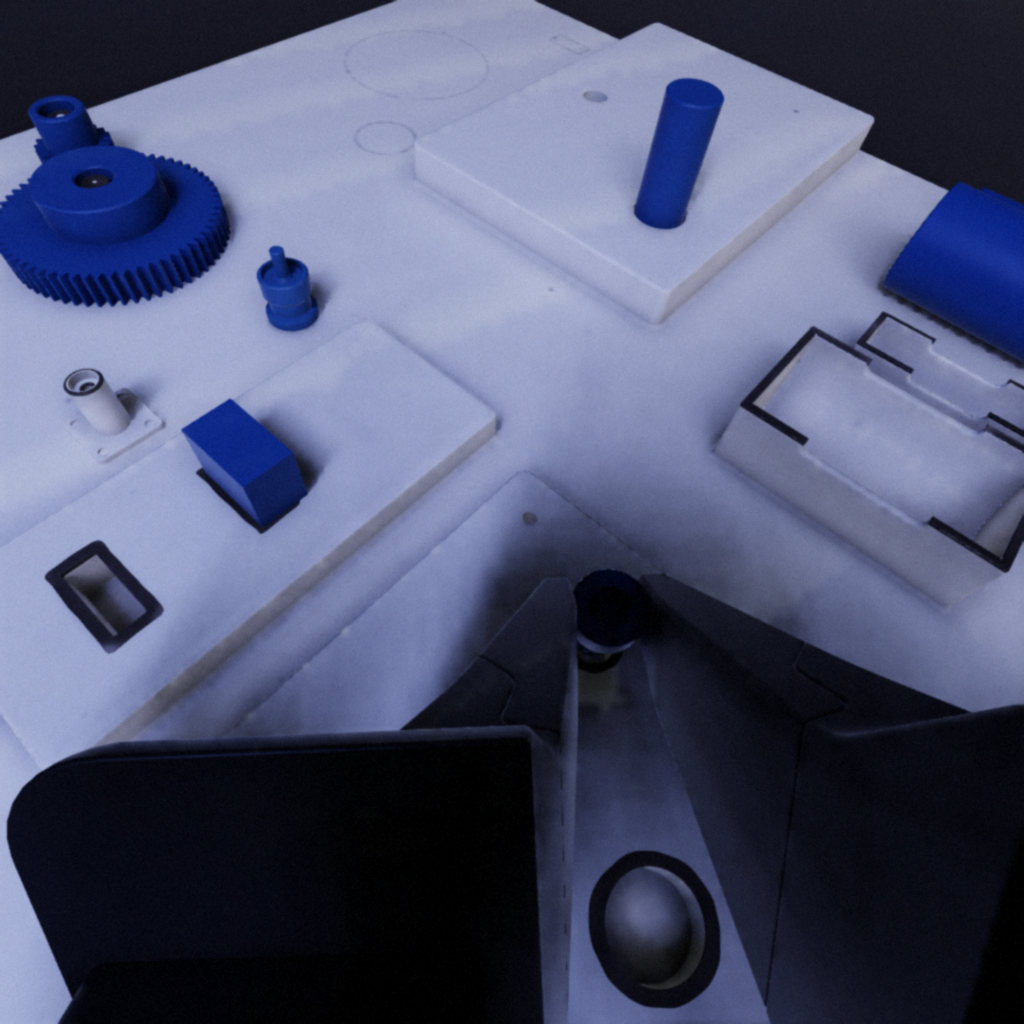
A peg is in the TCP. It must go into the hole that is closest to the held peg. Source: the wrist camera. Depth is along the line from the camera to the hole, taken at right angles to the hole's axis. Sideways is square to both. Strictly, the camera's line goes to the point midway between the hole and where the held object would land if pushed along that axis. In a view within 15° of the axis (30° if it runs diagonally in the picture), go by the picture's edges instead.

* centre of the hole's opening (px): x=593, y=642
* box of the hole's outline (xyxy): [571, 622, 614, 663]
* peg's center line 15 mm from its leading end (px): x=600, y=624
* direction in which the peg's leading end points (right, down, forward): [0.04, 0.34, 0.94]
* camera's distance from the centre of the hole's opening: 13.3 cm
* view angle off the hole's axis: 23.1°
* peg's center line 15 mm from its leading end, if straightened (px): x=608, y=607
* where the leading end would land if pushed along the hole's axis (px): x=591, y=641
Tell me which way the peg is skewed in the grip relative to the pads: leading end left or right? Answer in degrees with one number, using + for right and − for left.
0.5
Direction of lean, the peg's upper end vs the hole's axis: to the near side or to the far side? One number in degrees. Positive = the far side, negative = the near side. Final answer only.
-13.6
